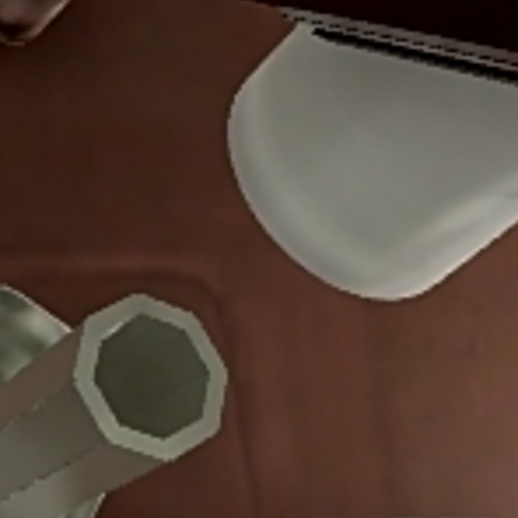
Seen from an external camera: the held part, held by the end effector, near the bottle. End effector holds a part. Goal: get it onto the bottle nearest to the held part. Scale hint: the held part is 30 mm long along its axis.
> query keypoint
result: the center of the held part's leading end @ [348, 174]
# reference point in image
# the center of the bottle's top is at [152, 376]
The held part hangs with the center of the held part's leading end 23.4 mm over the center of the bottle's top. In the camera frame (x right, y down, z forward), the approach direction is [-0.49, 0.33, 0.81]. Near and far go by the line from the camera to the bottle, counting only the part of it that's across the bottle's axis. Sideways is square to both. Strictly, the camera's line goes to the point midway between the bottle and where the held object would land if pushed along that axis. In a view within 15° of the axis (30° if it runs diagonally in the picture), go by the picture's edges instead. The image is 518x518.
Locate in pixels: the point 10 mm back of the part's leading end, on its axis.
[451, 81]
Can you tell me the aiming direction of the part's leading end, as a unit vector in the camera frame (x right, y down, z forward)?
[-0.49, 0.44, 0.75]
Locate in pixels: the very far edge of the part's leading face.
[422, 129]
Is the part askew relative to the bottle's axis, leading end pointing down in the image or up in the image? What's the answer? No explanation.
Down
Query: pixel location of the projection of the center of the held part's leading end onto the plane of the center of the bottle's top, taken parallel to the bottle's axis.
[165, 304]
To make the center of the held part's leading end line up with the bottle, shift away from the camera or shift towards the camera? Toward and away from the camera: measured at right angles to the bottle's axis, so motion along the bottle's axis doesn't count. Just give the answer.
Towards
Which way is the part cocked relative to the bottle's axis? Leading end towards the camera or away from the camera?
Towards
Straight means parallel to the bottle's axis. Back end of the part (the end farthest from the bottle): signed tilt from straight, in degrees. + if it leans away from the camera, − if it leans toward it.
5°
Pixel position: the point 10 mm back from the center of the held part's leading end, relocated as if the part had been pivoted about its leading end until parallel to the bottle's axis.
[453, 100]
